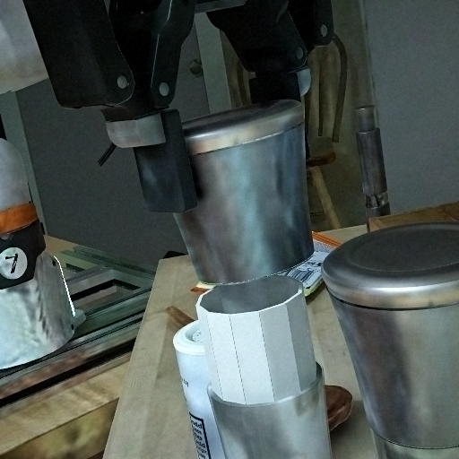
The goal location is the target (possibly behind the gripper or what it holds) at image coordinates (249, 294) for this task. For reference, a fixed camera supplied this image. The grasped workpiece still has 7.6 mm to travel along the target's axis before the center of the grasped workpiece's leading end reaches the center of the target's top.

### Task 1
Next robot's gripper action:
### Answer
Tilt the grasped workpiece's top 3 degrees right and 3 degrees to the near side, pivoting on its leading end. Shift the grasped workpiece 4.6 mm left and 12.1 mm to the near side. Then push it straight on.

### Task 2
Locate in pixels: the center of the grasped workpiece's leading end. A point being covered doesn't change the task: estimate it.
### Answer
(255, 264)

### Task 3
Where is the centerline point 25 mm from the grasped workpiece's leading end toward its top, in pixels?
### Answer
(241, 205)

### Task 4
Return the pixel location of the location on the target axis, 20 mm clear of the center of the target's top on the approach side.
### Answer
(240, 245)

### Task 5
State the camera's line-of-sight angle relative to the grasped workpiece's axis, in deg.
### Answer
76 degrees

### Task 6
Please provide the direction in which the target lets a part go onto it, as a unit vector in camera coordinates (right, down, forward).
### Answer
[0.18, 0.95, 0.26]

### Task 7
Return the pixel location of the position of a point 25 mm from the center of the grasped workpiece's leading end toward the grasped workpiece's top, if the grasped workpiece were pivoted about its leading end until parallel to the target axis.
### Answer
(245, 205)

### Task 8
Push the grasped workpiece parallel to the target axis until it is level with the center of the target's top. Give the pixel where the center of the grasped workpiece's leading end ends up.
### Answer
(259, 282)

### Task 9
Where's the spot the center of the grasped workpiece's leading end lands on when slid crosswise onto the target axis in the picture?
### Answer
(246, 275)

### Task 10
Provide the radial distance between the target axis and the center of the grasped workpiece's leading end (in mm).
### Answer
12.9 mm
